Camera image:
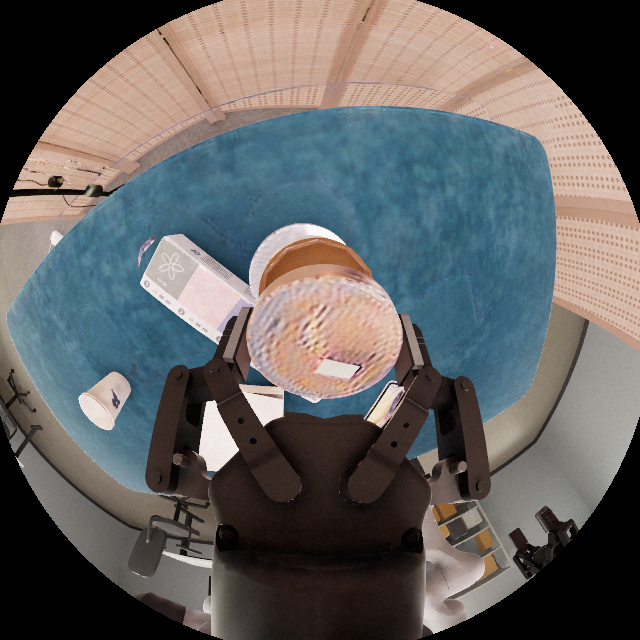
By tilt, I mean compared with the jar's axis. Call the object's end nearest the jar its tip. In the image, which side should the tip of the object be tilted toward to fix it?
Left

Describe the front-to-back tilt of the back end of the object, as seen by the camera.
Leaning away from the camera

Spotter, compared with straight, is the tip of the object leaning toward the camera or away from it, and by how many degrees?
Toward the camera, 7.9°

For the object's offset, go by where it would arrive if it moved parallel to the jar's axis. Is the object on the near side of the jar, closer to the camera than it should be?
No

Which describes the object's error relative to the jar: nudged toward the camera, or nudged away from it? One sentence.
It's nudged away from the camera.
